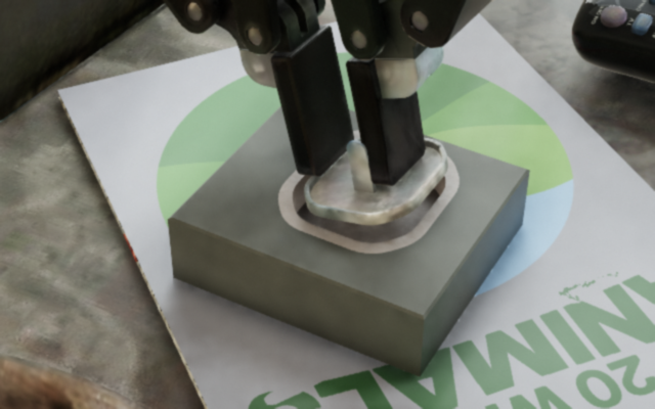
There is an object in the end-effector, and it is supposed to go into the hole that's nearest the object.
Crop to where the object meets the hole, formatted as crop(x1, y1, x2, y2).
crop(290, 70, 560, 340)
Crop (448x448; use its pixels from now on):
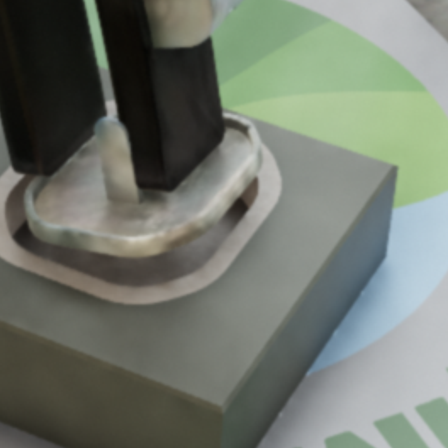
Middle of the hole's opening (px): (132, 195)
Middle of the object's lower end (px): (145, 186)
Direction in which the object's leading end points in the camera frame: [0.18, 0.83, 0.53]
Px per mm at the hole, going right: 6.0
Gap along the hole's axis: 4.5 mm
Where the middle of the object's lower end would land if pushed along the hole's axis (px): (144, 207)
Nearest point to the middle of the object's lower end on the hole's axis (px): (133, 175)
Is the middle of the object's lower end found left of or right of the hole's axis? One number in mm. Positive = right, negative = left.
+2.1
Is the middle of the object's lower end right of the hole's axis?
Yes
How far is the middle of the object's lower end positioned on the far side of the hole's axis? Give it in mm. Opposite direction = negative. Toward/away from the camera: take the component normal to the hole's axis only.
-2.9
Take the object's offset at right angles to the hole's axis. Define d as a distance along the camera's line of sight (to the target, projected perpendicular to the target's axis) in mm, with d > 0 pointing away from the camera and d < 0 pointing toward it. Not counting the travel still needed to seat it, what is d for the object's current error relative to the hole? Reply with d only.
-2.9
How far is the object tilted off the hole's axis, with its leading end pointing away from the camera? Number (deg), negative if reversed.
-7
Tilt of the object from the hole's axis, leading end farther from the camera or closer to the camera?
Closer
